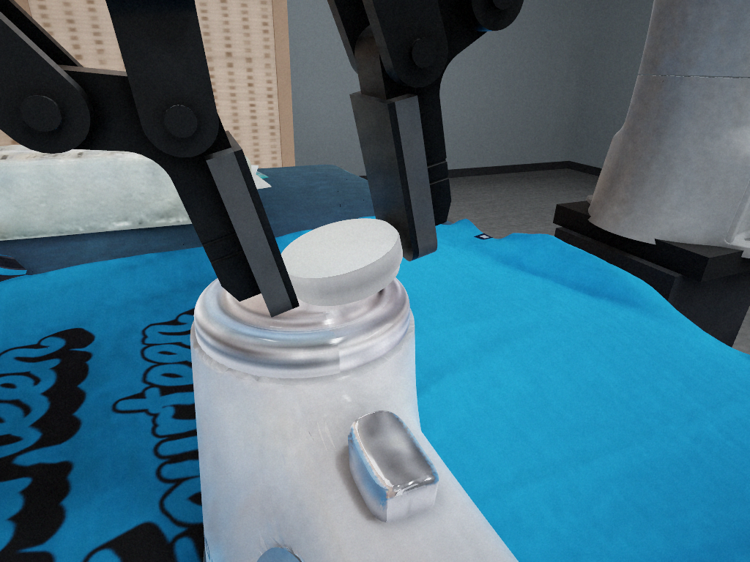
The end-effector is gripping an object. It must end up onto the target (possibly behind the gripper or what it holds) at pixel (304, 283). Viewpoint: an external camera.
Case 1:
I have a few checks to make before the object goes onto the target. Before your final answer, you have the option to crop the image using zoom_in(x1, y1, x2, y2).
zoom_in(100, 70, 540, 510)
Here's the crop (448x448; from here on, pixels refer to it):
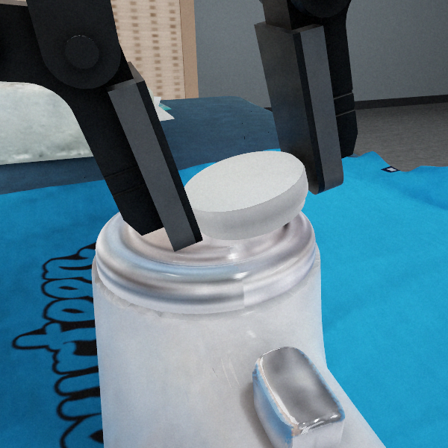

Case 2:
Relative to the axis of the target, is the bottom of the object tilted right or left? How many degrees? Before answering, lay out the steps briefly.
Bottom at [250, 207]
10 mm back along its center line: [240, 171]
If it were straight, that would be at [250, 169]
The difference has a component of 10.3 px left
At about 4.25 px/mm, that's 10.3 / 4.25 = 2.4 mm
Its top leans asin(2.4 / 10) = 14° that way, so its bottom points right
Answer: 14° right

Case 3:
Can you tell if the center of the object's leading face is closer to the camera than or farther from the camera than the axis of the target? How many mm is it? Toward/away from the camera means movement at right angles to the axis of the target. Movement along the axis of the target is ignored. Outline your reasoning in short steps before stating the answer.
Bottom at [250, 207], target at [208, 217]
Gap along the axis ≈ 4.6 mm
Pushed straight on, it lands at [250, 224]
Its miss has a component of 8.4 px closer to the camera
Scale that way ≈ 1.72 px/mm
Offset = 8.4 / 1.72 = 4.9 mm
Answer: 4.9 mm closer

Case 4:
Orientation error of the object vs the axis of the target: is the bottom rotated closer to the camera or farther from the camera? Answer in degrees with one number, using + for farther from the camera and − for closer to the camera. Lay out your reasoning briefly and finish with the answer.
If it were straight, the object would be seen about 66° from end-on
It's seen about 61° from end-on
Its top leans 66 - 61 = 5° closer to the camera, so its bottom points farther from the camera
Answer: 5

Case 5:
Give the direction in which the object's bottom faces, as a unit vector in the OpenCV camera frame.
[0.21, 0.84, 0.50]

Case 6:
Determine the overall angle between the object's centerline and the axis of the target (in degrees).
15
